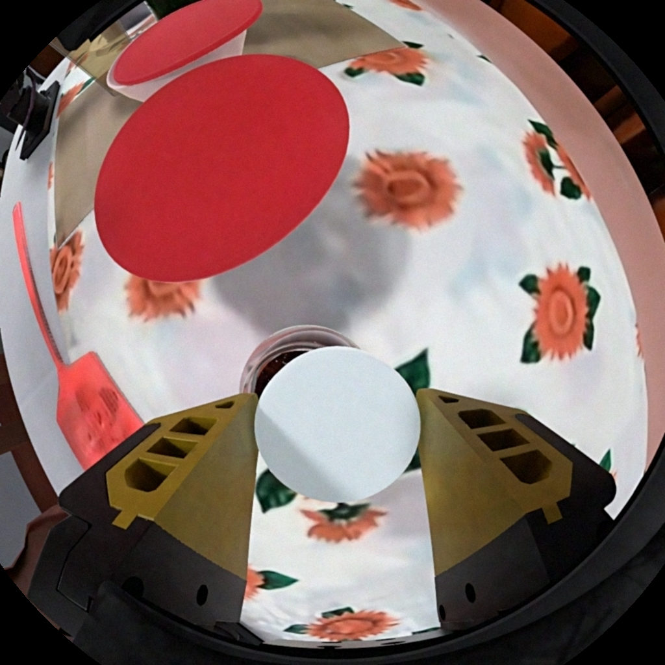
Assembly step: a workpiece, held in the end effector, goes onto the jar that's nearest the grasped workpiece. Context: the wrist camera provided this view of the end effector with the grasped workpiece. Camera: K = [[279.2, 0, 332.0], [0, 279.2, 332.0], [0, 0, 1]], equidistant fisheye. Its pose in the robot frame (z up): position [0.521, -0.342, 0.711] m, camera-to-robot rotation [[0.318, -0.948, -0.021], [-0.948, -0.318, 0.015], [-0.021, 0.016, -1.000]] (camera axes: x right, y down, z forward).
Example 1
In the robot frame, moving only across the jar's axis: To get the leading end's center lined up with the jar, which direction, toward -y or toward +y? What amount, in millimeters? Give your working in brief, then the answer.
Move to the right ≈ -14.6 mm, along [0.11, -0.99, 0.00]
Move away from the viewer ≈ 0.5 mm, along [-0.99, -0.11, 0.00]
y: -14.6 × -0.99 + 0.5 × -0.11 = 14.4 mm
=> 14.4 mm +y
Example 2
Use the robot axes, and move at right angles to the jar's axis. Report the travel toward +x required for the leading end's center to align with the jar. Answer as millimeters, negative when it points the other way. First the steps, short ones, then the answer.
Move to the right ≈ -14.6 mm, along [0.11, -0.99, 0.00]
Move away from the viewer ≈ 0.5 mm, along [-0.99, -0.11, 0.00]
x: -14.6 × 0.11 + 0.5 × -0.99 = -2.1 mm
=> -2.1
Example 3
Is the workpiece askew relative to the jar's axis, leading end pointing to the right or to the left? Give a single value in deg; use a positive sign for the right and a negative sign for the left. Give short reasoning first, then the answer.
Leading end at x=337, y=423
10 mm back along its center line: x=337, y=433
If it were straight, that would be at x=337, y=433
The difference has a component of 0.2 px to the right
At about 3.03 px/mm, that's 0.2 / 3.03 = 0.1 mm
Its tail end leans asin(0.1 / 10) = 1° that way, so its leading end points to the left
=> -1
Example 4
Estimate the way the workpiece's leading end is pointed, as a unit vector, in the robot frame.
[-0.01, 0.00, -1.00]
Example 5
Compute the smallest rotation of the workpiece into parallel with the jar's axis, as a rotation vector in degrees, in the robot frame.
[0, -1, 0]
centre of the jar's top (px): x=301, y=408
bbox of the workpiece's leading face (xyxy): [261, 346, 413, 488]
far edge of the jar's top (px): x=290, y=463
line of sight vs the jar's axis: 18°
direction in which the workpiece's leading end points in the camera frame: [0.01, -0.01, 1.00]
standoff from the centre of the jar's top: 9.7 mm
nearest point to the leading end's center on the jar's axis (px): x=298, y=416
